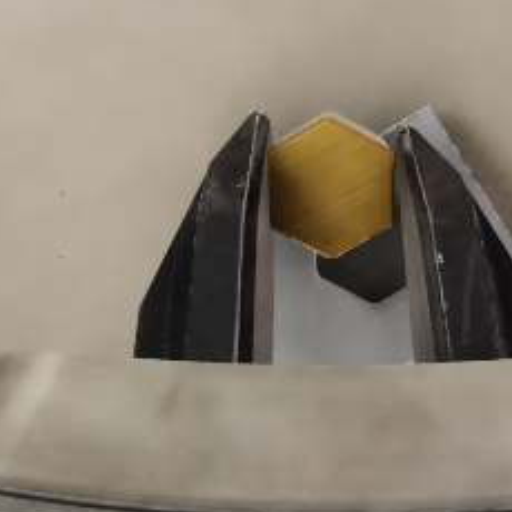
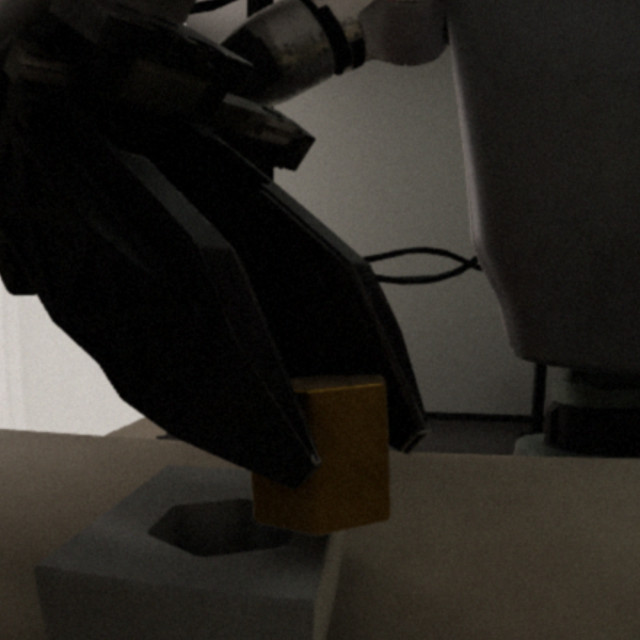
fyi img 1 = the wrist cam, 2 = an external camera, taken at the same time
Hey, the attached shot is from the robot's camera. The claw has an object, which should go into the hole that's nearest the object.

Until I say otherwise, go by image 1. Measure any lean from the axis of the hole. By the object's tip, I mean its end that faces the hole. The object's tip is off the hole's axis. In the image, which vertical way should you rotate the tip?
Down
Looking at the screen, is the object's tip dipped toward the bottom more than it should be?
No
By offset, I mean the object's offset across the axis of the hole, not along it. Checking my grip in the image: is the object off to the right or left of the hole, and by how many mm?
Left, 8.0 mm
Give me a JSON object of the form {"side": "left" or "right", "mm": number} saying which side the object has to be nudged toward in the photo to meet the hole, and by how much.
{"side": "right", "mm": 8.0}
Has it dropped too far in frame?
No
